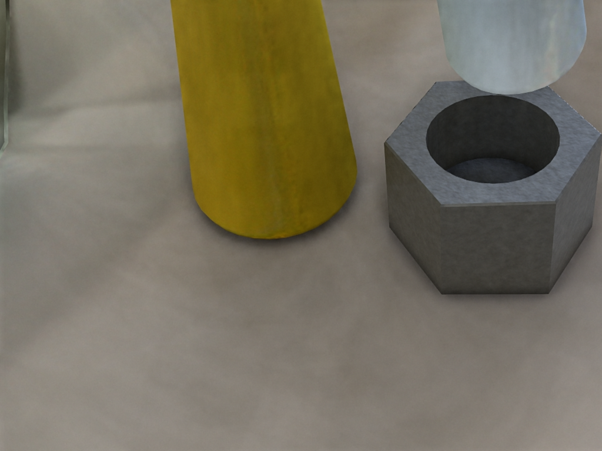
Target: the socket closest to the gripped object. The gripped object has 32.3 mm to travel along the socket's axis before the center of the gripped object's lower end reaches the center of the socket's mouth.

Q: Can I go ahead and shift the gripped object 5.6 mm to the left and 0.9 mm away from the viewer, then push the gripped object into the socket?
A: No. Swing the gripped object's back end 8° to the right and 6° away from the viewer, pivoting on its bottom. Then make that move, and push it straight in.

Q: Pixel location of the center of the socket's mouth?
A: (492, 137)

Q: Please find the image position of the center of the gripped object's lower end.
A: (516, 48)

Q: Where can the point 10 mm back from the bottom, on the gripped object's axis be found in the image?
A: (512, 20)

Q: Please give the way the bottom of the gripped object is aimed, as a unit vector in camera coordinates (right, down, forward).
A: [0.25, 0.61, 0.75]

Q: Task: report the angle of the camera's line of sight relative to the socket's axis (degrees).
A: 48

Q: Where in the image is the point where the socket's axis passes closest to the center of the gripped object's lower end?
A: (494, 46)

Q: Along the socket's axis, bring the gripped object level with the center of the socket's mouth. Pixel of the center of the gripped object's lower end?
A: (512, 140)
